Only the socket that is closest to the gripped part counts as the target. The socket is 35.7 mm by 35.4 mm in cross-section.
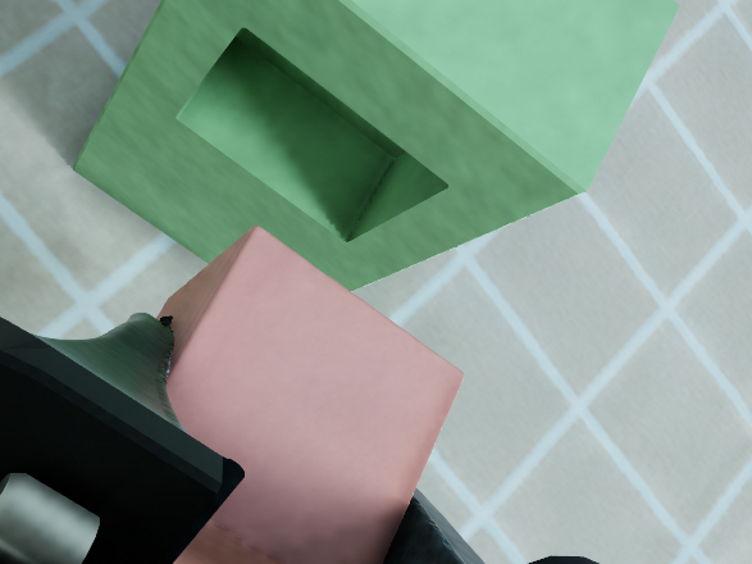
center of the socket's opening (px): (302, 149)
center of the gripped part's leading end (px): (308, 330)
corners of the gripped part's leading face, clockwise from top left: (169, 294), (257, 220), (468, 373), (346, 414)
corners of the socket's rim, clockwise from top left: (243, 25), (451, 186), (346, 242), (174, 117)
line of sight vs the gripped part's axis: 65°
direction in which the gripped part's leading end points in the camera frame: [0.43, -0.82, 0.39]
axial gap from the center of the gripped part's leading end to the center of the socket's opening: 25.8 mm
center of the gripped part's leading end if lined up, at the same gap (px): (216, 288)
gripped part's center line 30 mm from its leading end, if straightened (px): (200, 518)
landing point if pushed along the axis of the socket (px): (390, 186)

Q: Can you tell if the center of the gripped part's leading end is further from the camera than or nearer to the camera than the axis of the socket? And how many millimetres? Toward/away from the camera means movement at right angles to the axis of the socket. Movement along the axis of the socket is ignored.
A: nearer, 4.5 mm

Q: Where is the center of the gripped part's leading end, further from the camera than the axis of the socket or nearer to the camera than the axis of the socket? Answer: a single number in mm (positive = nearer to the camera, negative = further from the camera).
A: 4.5

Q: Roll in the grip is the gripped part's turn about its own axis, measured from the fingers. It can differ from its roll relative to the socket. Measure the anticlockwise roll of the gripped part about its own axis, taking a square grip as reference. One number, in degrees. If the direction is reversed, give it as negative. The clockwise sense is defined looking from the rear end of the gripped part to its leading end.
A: 1

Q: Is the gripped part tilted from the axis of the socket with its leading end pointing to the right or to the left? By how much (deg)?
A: left, 1°

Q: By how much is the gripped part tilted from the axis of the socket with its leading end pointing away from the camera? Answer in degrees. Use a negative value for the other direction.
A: 6

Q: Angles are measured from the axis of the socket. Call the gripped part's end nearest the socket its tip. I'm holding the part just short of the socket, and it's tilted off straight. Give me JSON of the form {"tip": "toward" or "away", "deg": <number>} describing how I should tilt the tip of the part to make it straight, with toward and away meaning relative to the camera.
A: {"tip": "toward", "deg": 6}
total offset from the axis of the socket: 14.9 mm
